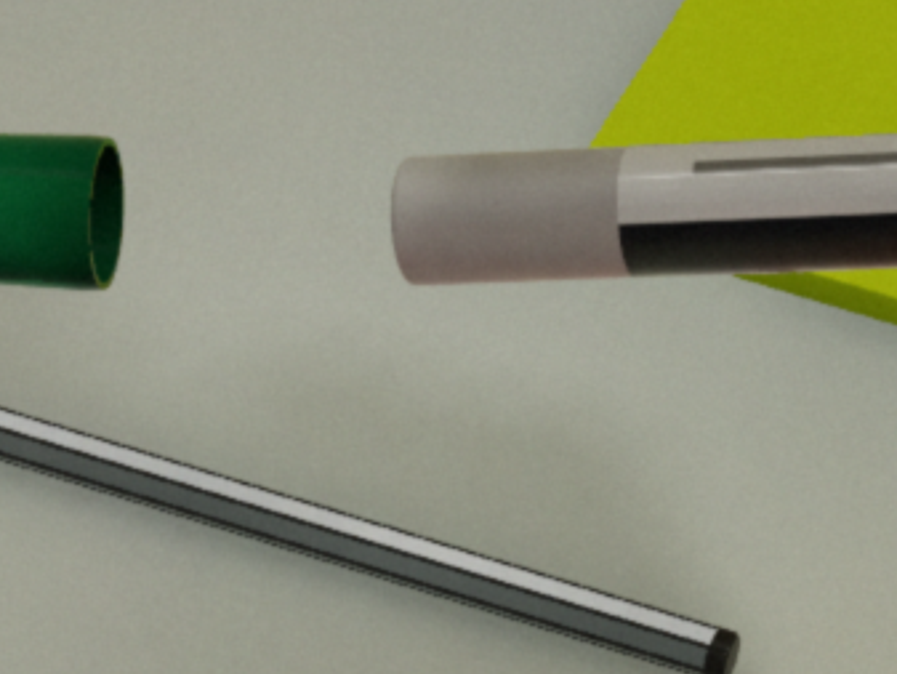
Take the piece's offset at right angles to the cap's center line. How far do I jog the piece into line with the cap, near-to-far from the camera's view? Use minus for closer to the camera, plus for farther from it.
-2.3 mm
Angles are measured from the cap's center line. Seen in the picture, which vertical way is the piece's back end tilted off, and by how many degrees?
Up, 5°
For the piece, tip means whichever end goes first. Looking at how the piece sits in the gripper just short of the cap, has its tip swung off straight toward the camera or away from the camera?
Its tip has swung 6° away from the camera.
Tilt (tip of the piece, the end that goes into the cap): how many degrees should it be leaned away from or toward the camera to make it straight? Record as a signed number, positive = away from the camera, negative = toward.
-6°
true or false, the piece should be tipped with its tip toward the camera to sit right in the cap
true
